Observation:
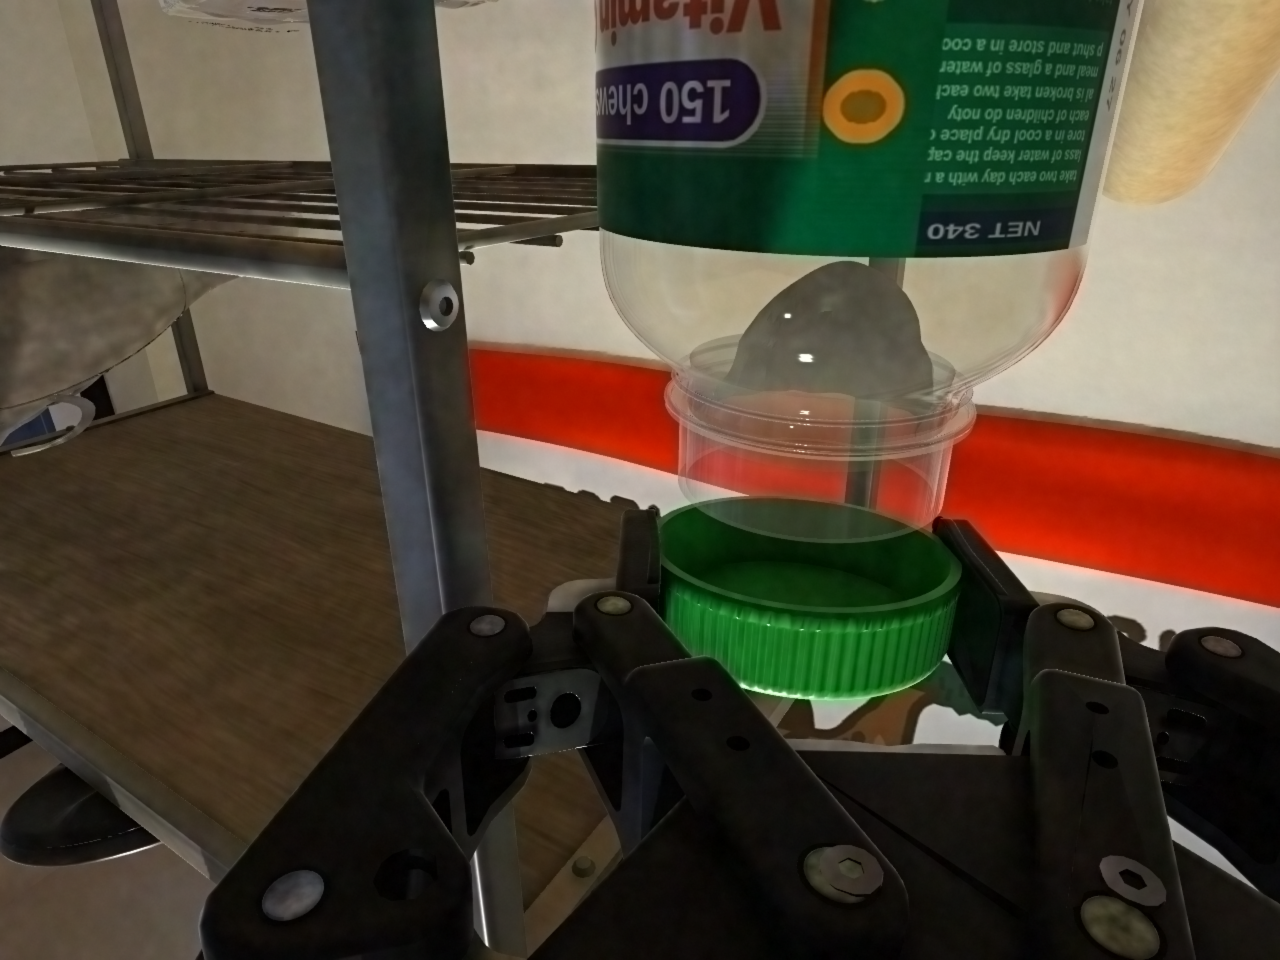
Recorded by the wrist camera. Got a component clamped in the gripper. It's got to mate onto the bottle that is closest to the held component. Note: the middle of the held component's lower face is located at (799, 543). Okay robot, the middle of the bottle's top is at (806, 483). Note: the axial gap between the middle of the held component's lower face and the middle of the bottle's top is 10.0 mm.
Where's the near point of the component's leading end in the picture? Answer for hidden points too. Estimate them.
(793, 610)

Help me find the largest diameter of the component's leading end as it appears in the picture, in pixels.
320 px

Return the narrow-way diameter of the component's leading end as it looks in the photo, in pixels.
114 px

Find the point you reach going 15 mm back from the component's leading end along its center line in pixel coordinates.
(793, 614)

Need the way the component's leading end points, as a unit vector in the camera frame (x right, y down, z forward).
[0.03, -0.95, -0.30]

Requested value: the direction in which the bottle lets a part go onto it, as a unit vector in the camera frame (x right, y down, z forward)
[0.00, -0.91, -0.40]

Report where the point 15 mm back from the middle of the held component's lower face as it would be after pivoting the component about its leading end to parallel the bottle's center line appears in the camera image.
(793, 609)

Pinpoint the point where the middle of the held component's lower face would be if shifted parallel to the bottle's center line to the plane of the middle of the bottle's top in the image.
(803, 496)

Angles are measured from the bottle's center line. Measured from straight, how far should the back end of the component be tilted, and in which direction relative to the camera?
7°, away from the camera

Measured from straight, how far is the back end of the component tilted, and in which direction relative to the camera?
7°, toward the camera

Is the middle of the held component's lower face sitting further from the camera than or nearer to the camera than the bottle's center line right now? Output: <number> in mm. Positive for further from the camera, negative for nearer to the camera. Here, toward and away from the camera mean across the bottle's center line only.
-6.2

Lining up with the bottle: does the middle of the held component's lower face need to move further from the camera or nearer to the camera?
further
